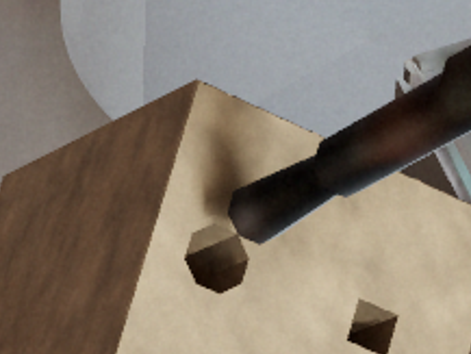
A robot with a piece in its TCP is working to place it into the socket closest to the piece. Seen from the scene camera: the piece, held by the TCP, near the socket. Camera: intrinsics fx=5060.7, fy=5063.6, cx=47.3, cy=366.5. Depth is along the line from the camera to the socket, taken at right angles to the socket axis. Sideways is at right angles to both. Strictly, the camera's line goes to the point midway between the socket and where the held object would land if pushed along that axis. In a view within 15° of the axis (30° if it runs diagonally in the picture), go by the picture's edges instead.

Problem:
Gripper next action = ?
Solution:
Tilt the piece's back end 3 deg down in the image and 4 deg toward the camera, pivoting on its leading end. Move the piece 2.7 mm down in the image and 2.8 mm toward the camera. Then slide it straight in.
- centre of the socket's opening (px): (216, 258)
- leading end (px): (251, 216)
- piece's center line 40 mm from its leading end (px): (441, 110)
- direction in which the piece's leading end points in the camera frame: [-0.45, 0.24, 0.86]
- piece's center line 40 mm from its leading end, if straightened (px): (426, 139)
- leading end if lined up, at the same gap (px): (240, 248)
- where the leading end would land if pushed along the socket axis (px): (227, 226)
